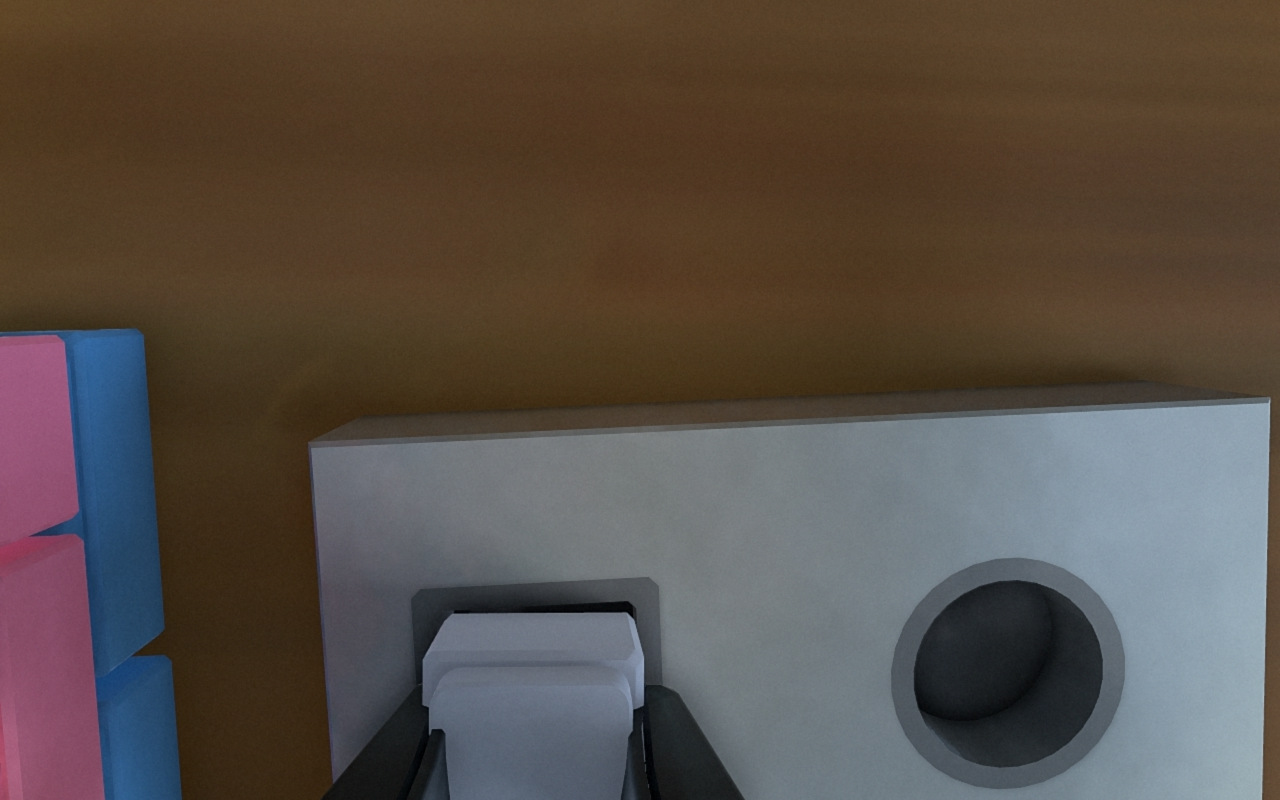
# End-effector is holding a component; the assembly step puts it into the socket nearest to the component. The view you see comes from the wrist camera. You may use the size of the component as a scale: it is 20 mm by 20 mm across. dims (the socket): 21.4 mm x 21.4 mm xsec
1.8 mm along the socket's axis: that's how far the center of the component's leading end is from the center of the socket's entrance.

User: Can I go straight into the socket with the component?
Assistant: Not yet. Tilt the component's tail end 5° away from the camera, pivoting on its leading end. Roll it 3° counterclockwise, as seen from its tail end. Then slide it straight in.
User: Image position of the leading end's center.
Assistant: (539, 706)
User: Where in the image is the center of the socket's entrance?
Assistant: (541, 702)
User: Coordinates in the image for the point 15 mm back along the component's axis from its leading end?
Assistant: (533, 758)
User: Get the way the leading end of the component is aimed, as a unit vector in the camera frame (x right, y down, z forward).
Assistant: [-0.07, -0.01, 1.00]
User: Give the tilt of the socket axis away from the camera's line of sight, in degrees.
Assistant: 22
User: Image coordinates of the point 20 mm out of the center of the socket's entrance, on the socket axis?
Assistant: (530, 792)
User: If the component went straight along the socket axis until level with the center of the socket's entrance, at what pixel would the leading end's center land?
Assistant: (540, 699)
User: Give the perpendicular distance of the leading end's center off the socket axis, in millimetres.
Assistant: 0.3
